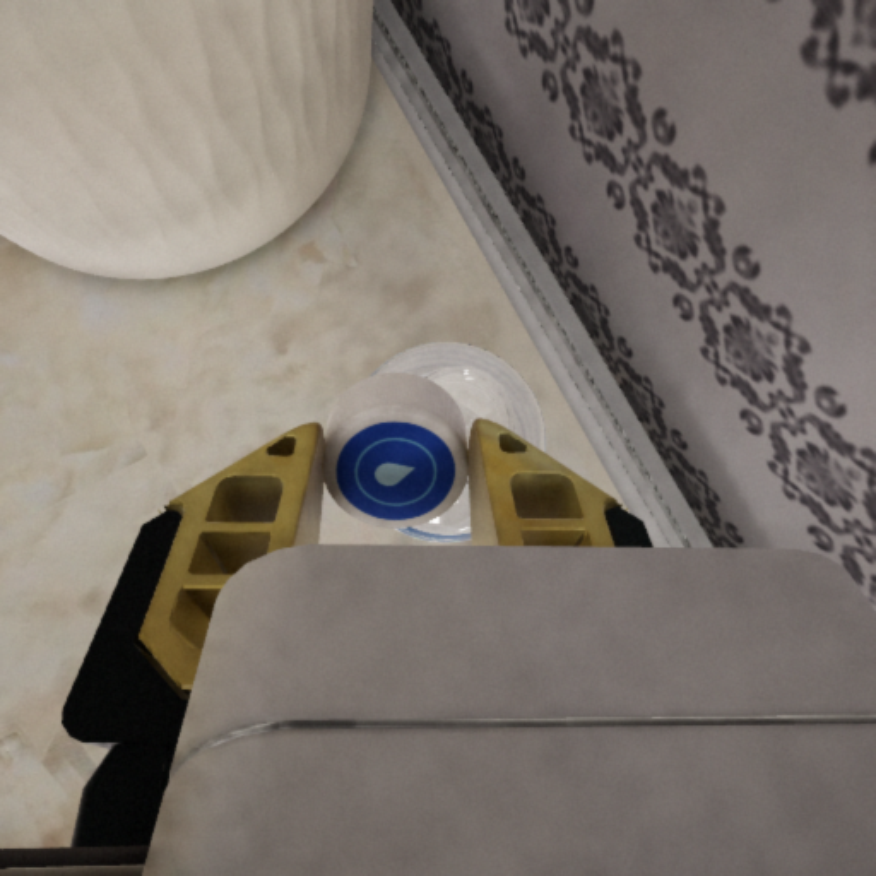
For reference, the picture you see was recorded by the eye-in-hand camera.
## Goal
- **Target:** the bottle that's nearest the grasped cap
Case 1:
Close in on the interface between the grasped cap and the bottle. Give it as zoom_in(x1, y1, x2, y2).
zoom_in(240, 270, 580, 610)
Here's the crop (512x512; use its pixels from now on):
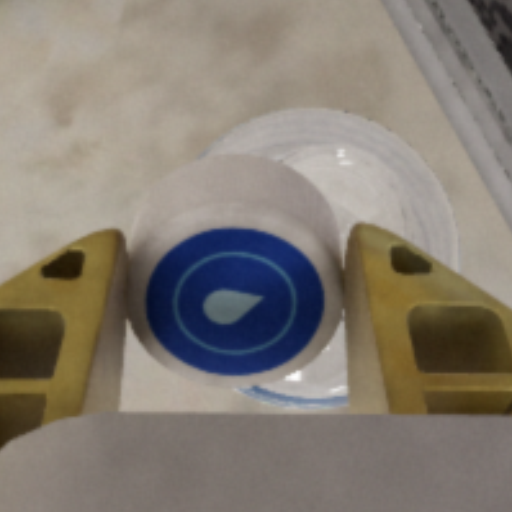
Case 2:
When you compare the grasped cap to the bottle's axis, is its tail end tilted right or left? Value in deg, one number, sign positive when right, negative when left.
-0.1
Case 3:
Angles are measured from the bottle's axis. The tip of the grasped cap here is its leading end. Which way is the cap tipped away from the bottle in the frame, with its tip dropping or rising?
rising
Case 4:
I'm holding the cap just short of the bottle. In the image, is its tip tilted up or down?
Up
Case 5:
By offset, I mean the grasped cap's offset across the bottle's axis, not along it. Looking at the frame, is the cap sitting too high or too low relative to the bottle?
Too low
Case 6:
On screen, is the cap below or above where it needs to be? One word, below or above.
below
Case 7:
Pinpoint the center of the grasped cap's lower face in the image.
(235, 247)
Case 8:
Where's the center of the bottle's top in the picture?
(333, 224)
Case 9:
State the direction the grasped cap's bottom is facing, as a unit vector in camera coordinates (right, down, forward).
[-0.05, -0.52, 0.86]
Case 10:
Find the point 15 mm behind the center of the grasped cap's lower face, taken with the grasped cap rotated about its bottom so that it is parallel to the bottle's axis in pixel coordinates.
(235, 234)
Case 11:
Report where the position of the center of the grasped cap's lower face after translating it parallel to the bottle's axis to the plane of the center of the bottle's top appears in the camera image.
(235, 255)
